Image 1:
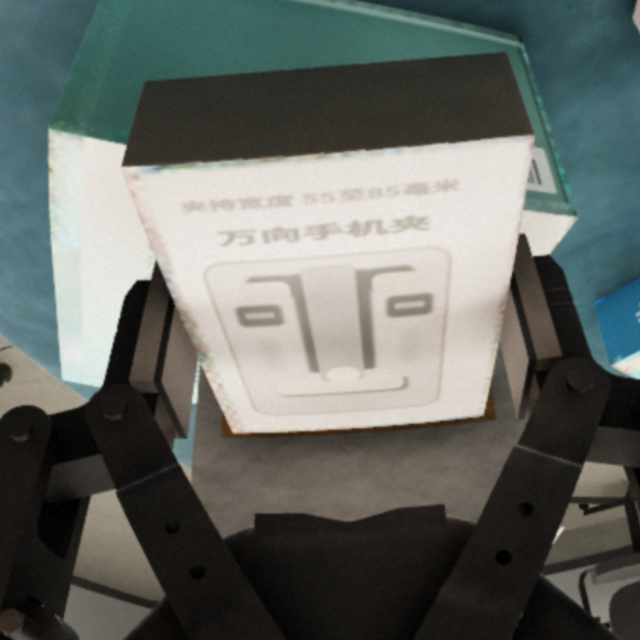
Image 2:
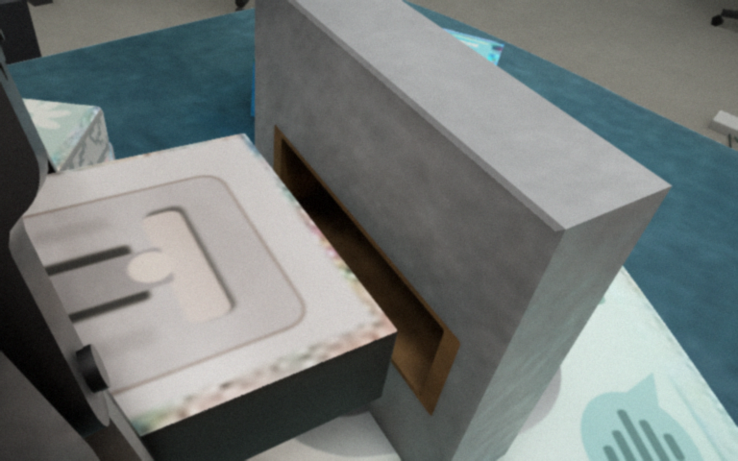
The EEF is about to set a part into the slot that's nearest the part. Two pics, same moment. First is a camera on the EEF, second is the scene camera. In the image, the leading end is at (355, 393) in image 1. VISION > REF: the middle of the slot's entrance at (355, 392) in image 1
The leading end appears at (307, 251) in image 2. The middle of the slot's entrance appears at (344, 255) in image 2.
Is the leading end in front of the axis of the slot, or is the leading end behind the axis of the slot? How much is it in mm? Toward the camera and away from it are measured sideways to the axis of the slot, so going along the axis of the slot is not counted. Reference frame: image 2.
3.5 mm in front

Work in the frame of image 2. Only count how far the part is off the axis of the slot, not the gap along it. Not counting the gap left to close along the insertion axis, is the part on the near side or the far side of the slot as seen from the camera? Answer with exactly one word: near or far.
near

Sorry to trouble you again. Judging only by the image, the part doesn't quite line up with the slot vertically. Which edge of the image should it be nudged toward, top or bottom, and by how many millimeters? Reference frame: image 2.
Bottom, 3.7 mm

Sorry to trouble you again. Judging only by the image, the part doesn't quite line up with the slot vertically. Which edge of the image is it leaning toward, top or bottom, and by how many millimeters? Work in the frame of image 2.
Top, 3.7 mm

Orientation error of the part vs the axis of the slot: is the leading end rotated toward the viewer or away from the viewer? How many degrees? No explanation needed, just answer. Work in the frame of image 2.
1 deg toward

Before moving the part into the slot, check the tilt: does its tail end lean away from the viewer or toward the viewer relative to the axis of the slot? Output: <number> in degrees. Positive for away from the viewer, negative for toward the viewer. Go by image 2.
+1

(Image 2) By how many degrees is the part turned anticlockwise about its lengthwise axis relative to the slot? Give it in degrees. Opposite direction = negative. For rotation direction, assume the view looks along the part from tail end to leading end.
0
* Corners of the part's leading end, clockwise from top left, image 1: (235, 364), (473, 347), (484, 416), (232, 434)
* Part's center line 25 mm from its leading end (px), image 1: (348, 352)
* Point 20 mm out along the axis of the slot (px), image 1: (350, 363)
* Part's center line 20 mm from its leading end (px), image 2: (225, 279)
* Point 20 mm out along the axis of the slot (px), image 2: (270, 280)
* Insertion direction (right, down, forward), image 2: [0.84, -0.28, 0.47]
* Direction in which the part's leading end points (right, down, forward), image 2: [0.84, -0.29, 0.46]
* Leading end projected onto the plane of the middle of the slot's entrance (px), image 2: (345, 239)
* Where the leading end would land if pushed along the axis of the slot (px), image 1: (358, 407)

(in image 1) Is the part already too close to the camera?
Yes
